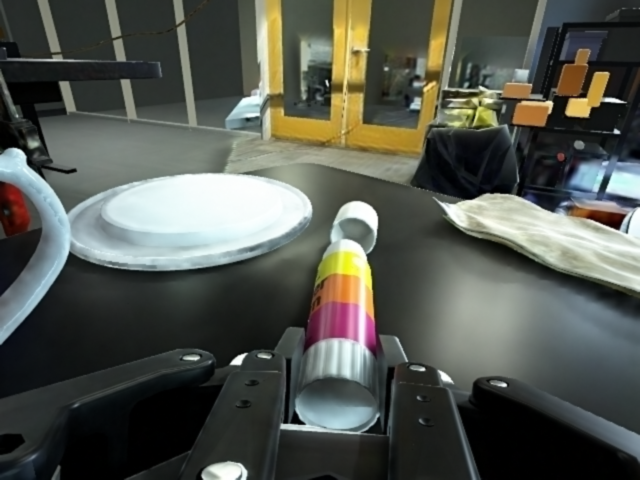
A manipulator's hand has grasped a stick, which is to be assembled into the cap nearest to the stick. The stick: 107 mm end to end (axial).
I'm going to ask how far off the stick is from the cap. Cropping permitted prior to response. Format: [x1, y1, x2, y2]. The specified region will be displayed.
[210, 200, 430, 420]
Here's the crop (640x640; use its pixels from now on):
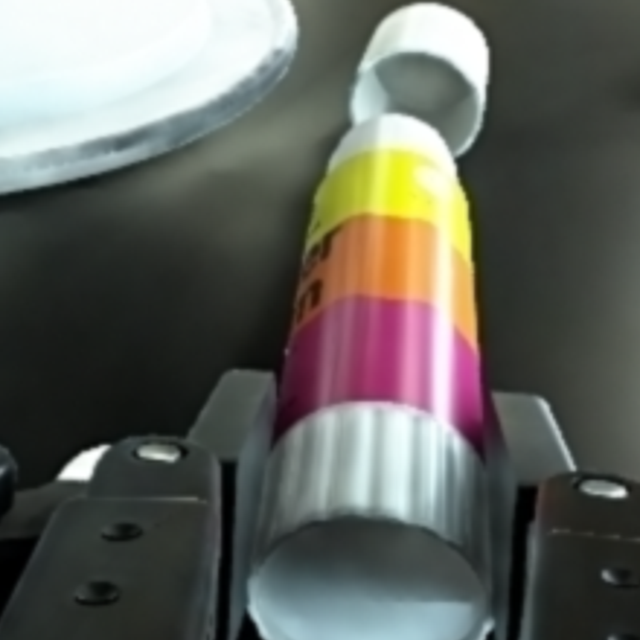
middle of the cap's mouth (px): (414, 109)
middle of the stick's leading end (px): (392, 165)
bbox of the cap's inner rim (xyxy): [352, 51, 477, 164]
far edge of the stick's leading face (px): (379, 213)
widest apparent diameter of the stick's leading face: 116 px
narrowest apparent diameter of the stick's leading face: 101 px
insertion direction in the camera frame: [0.19, -0.43, 0.88]
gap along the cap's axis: 0.0240 m
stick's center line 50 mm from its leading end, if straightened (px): (352, 308)
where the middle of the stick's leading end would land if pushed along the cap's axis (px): (406, 115)
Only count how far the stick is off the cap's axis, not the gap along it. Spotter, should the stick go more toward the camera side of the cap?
Yes
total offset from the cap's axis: 0.0024 m
